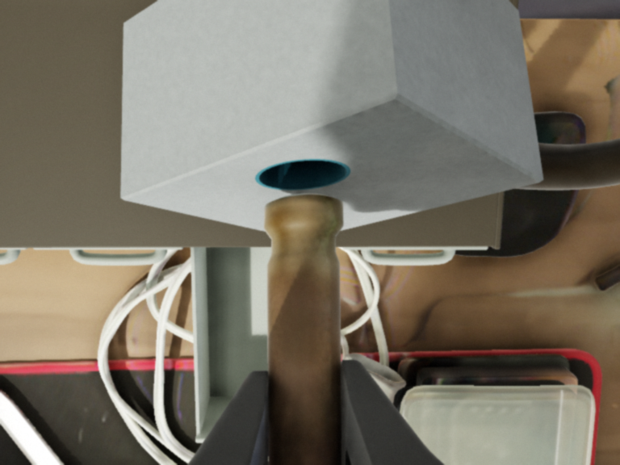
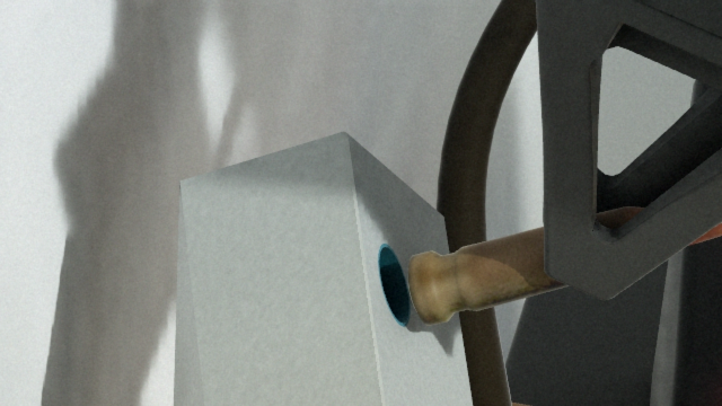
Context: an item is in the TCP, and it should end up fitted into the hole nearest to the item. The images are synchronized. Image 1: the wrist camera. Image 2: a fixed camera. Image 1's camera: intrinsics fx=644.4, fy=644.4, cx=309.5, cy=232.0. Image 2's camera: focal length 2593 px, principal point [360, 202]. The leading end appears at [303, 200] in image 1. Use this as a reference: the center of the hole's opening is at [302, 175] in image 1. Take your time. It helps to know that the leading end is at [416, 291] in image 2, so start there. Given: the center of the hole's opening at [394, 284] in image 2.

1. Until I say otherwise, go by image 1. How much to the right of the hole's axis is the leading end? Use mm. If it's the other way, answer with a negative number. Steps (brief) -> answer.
Leading end at [303, 200], hole at [302, 175]
Gap along the axis ≈ 3.9 mm
Pushed straight in, it lands at [302, 180]
Its miss has a component of 0.6 px to the left
Scale that way ≈ 5.42 px/mm
Offset = 0.6 / 5.42 = 0.1 mm
=> -0.1
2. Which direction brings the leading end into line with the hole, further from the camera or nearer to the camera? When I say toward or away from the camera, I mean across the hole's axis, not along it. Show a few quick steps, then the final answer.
Image 1: leading end at [303, 200], hole at [302, 175]
Image 2: leading end at [416, 291], hole at [394, 284]
Let g be the gap along the axis, d the offset away from image 1's camera, and s the offset to the right in image 1
s ≈ -0.1 mm
In image 1 it looks 4.6 mm out along the axis: 0.95 g + 0.32 d = 4.6
In image 2 it looks 2.6 mm across the axis (down is positive): 0.88 d - 0.47 s = 2.6
Solving: g = 3.9 mm, d = 2.9 mm
=> Nearer
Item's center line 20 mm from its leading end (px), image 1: [308, 308]
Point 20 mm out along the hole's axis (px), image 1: [308, 284]
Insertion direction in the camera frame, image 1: [-0.05, -0.97, 0.24]
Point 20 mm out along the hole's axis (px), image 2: [483, 260]
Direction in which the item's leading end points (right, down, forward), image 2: [-0.91, 0.25, 0.32]
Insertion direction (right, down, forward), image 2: [-0.91, 0.27, 0.32]
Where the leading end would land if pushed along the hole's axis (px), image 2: [399, 296]
